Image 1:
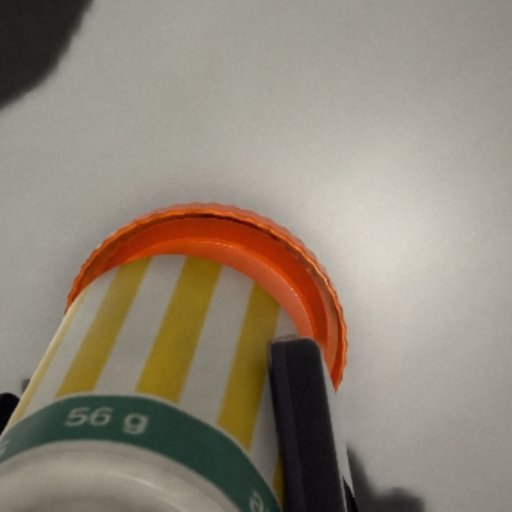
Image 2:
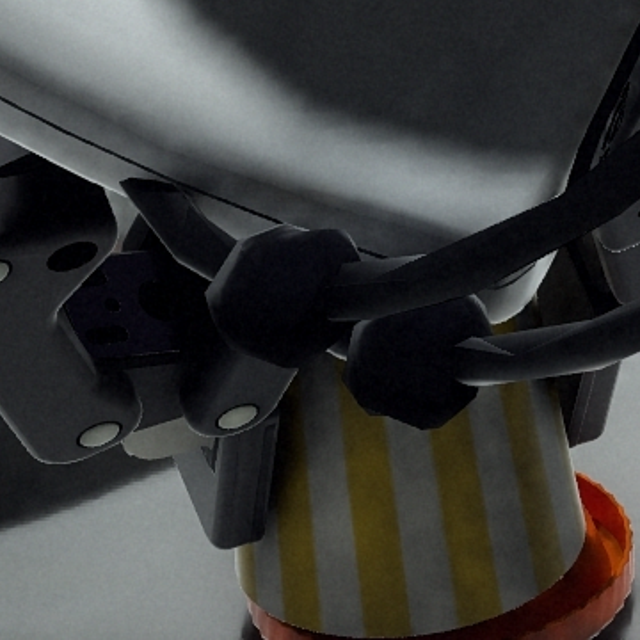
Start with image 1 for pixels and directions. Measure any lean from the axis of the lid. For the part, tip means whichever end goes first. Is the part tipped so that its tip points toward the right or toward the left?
Its tip points toward the right.
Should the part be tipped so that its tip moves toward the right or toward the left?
Its tip should move toward the left.
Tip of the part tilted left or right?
Right
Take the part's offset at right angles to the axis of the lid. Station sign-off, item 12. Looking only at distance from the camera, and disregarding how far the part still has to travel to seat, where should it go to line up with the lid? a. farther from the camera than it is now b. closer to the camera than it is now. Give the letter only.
b
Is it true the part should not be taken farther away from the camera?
Yes
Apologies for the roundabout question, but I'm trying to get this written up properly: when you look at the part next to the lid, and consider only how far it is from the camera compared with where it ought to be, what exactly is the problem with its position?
It's too far from the camera
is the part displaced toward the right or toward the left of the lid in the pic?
toward the left
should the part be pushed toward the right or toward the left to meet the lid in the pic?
toward the right
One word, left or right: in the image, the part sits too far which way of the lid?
left
